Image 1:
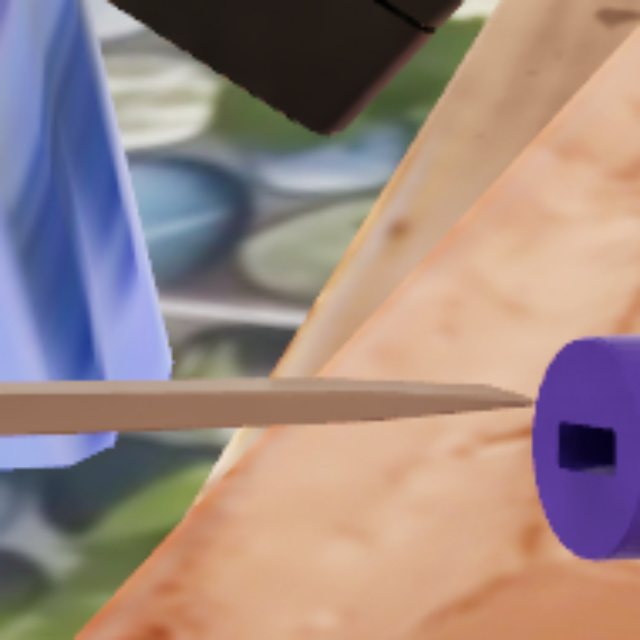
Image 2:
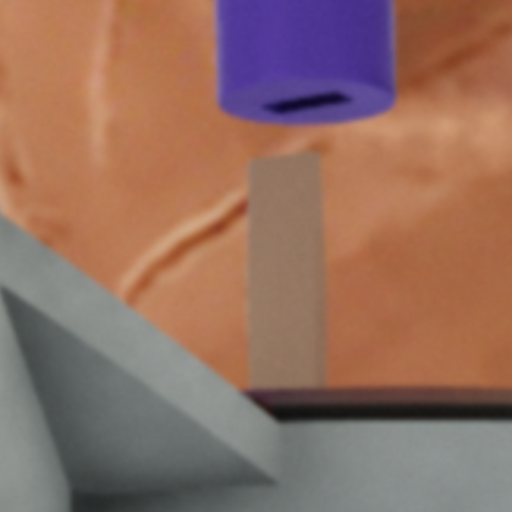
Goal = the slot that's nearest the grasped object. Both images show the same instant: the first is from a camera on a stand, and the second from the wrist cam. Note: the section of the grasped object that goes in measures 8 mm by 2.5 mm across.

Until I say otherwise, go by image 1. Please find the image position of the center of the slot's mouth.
[586, 449]

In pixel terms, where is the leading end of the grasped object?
[510, 395]

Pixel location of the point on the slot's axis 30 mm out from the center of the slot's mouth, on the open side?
[255, 462]

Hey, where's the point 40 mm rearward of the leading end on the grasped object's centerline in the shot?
[62, 407]

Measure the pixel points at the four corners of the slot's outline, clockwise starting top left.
[558, 421], [615, 429], [615, 477], [557, 468]

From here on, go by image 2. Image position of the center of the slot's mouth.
[306, 103]

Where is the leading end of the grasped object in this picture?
[283, 155]

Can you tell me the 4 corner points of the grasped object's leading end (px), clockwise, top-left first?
[246, 160], [317, 149], [322, 151], [250, 162]

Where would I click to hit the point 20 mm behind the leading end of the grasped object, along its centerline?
[287, 339]

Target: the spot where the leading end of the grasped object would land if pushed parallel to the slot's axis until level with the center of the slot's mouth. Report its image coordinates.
[282, 93]

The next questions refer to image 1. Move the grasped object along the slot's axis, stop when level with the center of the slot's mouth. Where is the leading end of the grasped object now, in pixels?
[587, 392]

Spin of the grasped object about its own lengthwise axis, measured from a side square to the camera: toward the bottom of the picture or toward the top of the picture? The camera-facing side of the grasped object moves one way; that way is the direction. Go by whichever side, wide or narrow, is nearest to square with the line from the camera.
Down

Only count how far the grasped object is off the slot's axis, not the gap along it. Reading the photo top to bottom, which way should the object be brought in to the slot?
Toward the bottom

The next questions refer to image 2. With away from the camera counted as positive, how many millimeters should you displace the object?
3.9 mm

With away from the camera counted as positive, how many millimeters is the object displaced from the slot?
-3.9 mm

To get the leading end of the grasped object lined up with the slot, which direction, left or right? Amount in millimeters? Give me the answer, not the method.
Right, 2.4 mm
